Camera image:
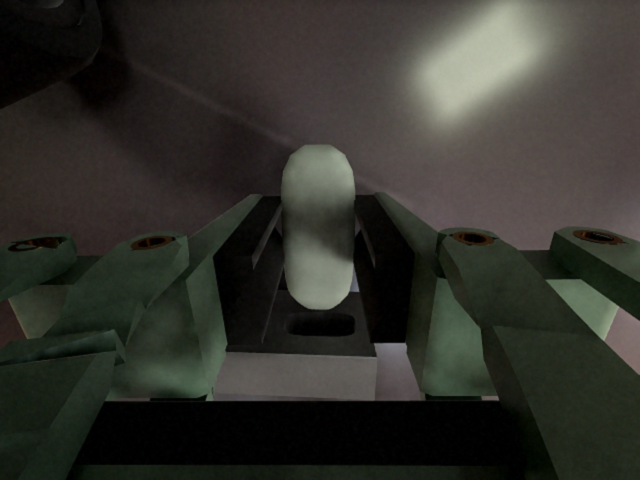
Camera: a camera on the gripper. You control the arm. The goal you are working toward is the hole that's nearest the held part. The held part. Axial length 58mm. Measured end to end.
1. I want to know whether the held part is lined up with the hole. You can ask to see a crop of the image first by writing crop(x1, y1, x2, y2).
crop(140, 90, 440, 390)
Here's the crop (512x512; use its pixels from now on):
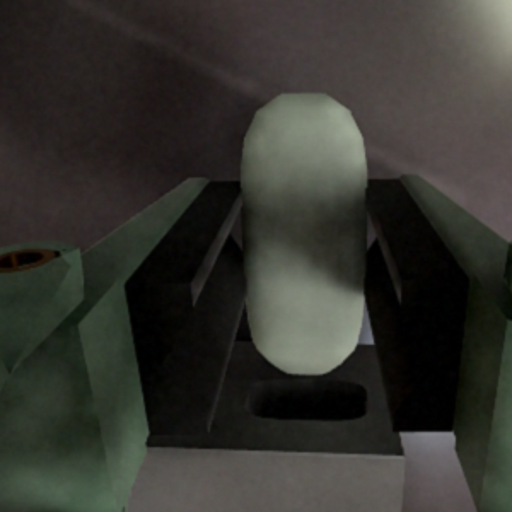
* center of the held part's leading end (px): [305, 370]
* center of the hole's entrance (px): [307, 398]
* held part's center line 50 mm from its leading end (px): [303, 137]
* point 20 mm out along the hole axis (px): [305, 316]
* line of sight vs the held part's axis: 60.6°
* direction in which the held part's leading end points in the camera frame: [0.01, 0.96, 0.28]
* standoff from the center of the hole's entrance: 3.4 mm
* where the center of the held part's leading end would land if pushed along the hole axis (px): [306, 383]
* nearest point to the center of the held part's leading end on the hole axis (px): [306, 385]
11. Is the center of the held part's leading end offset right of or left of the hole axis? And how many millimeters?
left, 0.1 mm
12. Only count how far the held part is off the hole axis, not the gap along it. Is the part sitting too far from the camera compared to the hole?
Yes
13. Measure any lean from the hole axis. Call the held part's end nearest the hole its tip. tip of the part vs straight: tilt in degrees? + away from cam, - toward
-6.1°
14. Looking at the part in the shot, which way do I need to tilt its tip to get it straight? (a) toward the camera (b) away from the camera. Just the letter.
b
